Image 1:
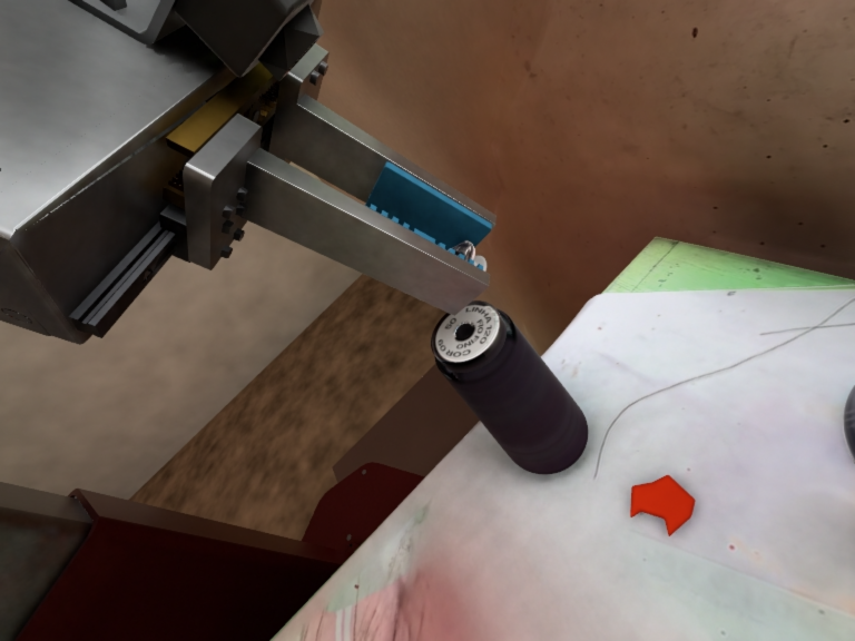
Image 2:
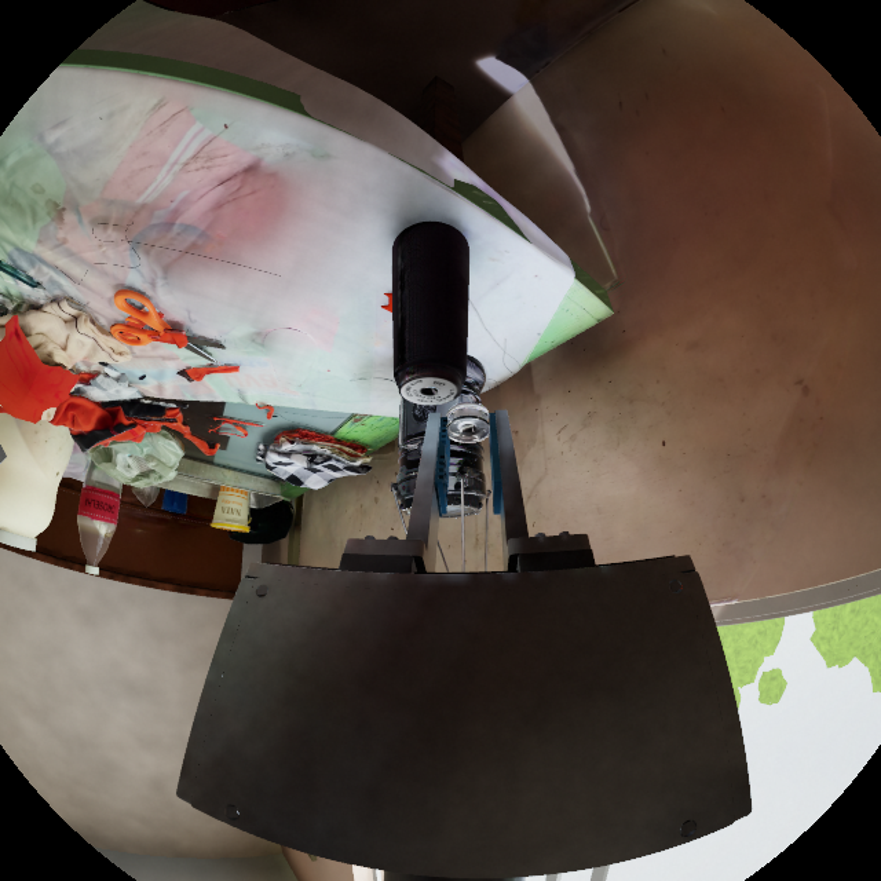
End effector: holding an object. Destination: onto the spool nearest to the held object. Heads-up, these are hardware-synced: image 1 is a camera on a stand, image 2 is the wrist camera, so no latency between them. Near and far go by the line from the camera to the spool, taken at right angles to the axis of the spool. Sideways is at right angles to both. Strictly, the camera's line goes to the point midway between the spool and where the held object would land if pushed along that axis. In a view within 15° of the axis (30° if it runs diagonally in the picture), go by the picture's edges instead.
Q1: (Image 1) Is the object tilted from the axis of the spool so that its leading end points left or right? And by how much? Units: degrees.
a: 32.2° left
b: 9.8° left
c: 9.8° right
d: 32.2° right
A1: c
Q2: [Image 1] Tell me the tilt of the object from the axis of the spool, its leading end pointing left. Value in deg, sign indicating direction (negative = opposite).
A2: -9.8
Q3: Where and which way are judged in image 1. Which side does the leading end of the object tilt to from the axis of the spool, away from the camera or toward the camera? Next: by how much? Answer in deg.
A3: toward, 6.8°
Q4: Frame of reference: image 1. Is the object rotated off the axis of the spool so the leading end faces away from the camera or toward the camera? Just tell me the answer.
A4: toward
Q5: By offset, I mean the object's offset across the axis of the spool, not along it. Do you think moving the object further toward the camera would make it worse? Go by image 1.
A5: No
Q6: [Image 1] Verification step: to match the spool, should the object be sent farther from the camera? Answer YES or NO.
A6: NO
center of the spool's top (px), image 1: (463, 330)
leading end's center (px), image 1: (466, 277)
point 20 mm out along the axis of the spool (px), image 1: (439, 301)
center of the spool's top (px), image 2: (430, 391)
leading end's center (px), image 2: (467, 414)
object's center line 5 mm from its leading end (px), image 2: (468, 423)
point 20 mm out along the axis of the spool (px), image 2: (429, 428)
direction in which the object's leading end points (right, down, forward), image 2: [0.02, -0.84, 0.54]
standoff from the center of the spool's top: 11.9 mm
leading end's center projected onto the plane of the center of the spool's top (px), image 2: (467, 393)
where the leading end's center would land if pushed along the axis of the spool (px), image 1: (478, 294)
